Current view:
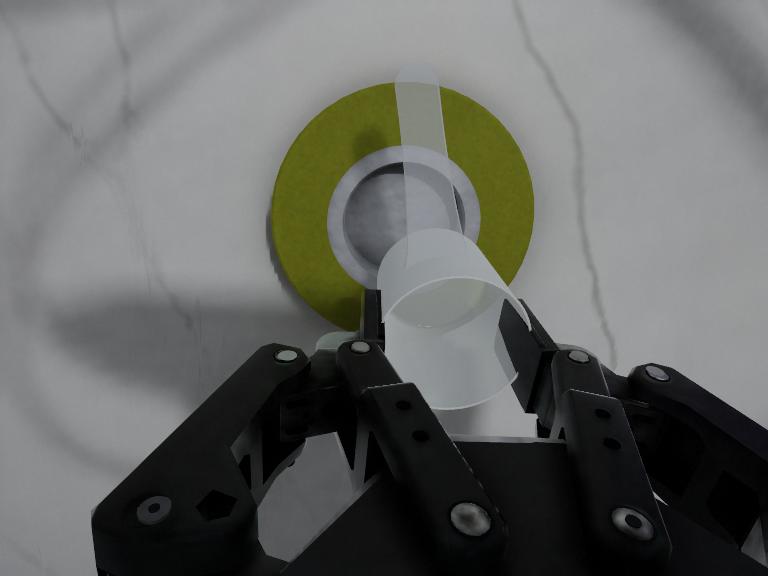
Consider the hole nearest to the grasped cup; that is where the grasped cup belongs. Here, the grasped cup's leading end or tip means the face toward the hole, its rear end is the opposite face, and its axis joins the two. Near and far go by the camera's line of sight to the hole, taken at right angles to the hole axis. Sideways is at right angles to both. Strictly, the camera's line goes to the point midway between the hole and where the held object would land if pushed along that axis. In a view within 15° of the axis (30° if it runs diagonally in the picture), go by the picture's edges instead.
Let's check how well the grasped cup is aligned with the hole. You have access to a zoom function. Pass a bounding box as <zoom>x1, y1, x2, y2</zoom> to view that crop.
<zoom>290, 120, 620, 450</zoom>
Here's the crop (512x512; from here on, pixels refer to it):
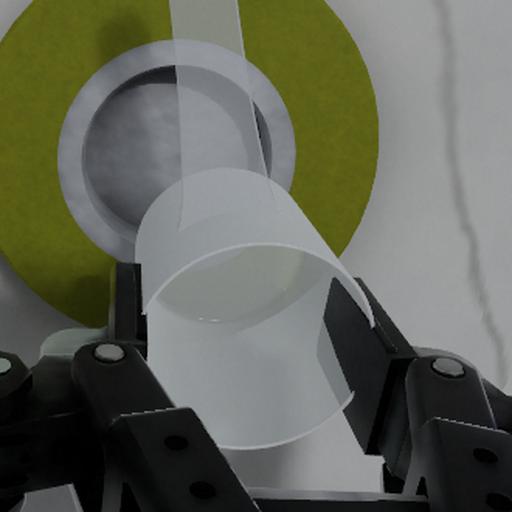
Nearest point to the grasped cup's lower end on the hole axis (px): (181,175)
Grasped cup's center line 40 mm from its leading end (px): (246,330)
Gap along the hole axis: 12.0 mm
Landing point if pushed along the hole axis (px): (214,232)
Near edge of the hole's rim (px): (141,72)
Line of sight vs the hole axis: 15 degrees
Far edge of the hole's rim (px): (209,245)

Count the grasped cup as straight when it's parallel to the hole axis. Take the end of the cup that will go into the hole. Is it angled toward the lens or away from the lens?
Toward the lens

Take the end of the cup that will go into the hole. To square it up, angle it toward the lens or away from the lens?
Away from the lens

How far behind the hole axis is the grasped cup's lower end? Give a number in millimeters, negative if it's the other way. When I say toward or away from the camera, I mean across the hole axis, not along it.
21.3

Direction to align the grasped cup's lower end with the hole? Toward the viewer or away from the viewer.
Toward
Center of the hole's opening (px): (177,163)
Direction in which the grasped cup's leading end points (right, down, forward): [-0.04, -0.43, 0.90]

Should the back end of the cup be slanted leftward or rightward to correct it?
It should be slanted rightward.

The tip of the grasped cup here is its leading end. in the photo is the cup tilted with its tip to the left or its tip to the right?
right
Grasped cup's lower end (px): (220,248)
